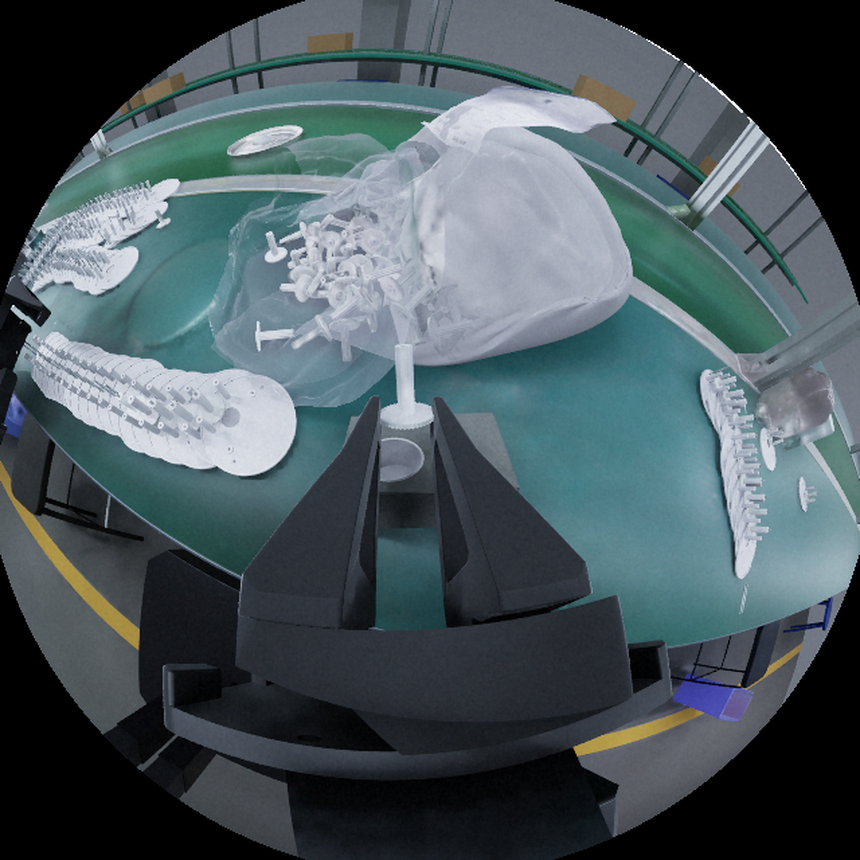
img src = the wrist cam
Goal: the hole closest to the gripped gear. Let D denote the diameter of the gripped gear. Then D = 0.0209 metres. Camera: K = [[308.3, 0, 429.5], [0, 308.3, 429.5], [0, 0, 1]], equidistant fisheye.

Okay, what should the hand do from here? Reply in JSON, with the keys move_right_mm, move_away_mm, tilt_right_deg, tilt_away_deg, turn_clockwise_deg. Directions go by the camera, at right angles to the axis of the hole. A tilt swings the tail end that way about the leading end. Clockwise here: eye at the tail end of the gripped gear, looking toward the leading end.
{"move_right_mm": -7.0, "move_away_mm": 6.0, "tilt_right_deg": 0, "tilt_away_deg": -11, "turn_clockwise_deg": 0}
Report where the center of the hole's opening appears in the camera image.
(391, 458)
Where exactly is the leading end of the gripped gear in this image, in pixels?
(407, 420)
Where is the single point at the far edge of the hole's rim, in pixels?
(391, 439)
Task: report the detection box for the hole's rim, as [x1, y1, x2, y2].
[362, 439, 421, 479]
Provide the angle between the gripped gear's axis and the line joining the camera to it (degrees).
65°
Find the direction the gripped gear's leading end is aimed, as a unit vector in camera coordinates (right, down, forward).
[0.02, 0.89, 0.45]
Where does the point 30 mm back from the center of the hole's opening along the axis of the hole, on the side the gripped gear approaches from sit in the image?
(386, 398)
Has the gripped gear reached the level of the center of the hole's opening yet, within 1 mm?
no
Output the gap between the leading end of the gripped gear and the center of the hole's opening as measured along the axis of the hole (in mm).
23.8 mm
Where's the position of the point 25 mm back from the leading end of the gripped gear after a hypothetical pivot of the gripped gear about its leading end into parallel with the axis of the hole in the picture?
(404, 357)
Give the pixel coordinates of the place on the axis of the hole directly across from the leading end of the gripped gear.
(387, 412)
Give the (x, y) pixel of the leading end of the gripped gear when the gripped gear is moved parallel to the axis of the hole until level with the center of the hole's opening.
(409, 466)
